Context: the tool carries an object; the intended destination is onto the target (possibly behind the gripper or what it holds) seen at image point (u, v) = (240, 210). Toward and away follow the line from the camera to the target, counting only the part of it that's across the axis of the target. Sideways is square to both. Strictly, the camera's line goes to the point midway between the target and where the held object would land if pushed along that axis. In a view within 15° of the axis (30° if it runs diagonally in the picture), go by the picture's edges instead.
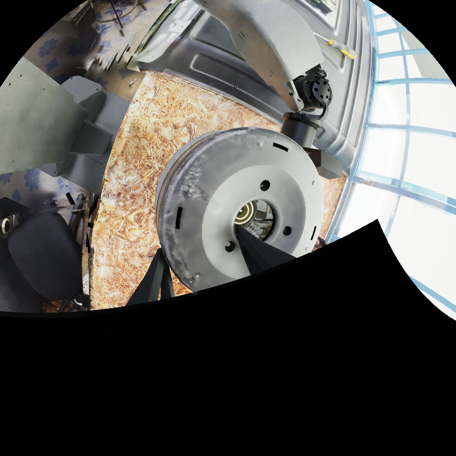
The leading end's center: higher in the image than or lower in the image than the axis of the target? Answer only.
lower

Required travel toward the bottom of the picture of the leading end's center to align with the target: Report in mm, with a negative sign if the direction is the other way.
-3.0

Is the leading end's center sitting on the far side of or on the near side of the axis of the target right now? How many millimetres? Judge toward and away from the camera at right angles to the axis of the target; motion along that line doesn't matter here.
far side, 4.3 mm

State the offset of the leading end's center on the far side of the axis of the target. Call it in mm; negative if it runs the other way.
+4.3

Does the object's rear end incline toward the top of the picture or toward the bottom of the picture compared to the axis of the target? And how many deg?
up, 1°
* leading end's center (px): [244, 216]
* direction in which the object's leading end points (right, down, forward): [-0.37, -0.32, 0.88]
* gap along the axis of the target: 3.8 mm
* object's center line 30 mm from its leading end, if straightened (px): [261, 228]
